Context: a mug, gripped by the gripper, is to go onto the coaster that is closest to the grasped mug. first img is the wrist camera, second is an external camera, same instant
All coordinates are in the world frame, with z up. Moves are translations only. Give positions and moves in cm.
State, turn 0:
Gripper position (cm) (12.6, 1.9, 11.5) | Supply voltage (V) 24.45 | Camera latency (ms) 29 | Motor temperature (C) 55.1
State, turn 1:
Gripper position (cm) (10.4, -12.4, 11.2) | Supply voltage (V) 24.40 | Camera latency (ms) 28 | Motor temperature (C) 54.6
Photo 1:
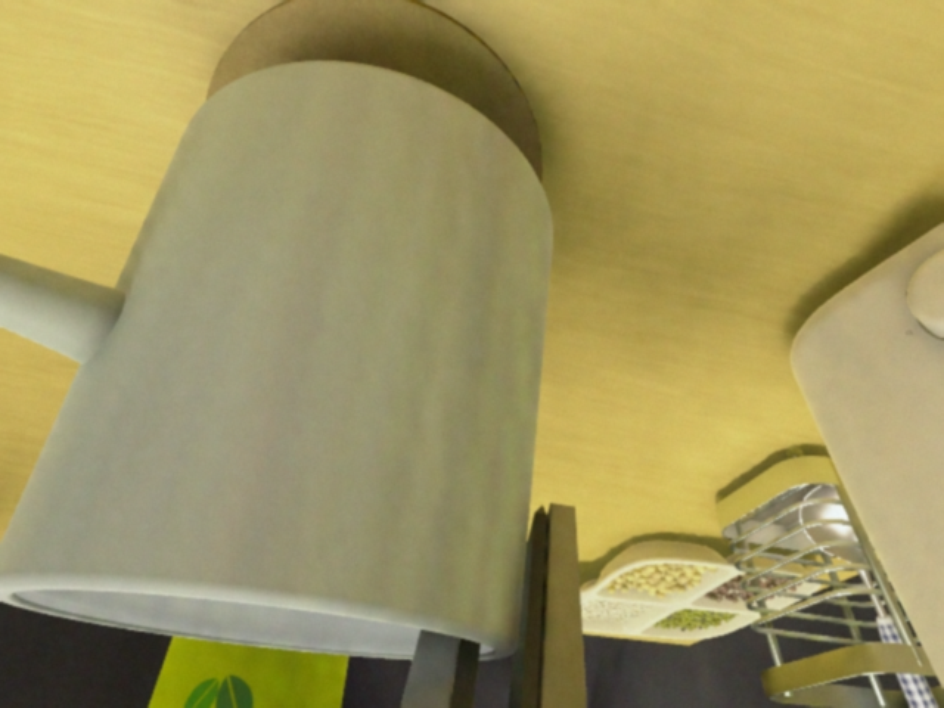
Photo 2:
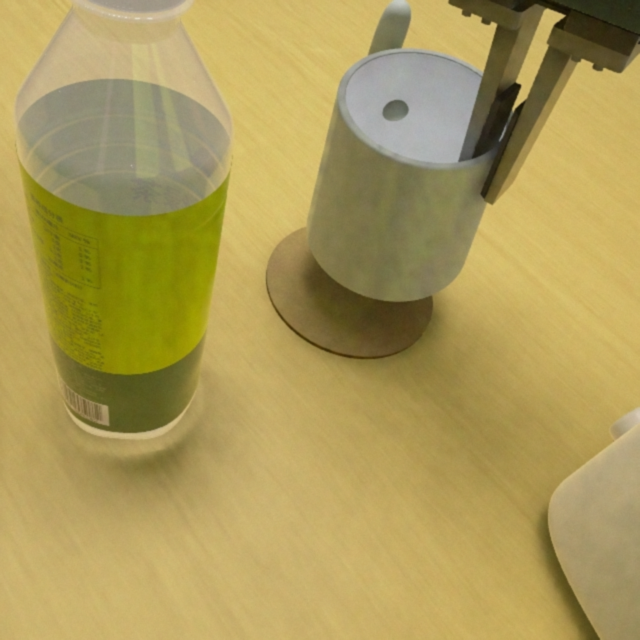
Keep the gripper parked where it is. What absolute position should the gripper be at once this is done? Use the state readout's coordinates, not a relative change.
(10.4, -12.4, 11.2)

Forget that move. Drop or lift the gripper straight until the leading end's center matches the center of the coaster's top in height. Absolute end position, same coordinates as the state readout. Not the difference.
(10.4, -12.4, 7.3)
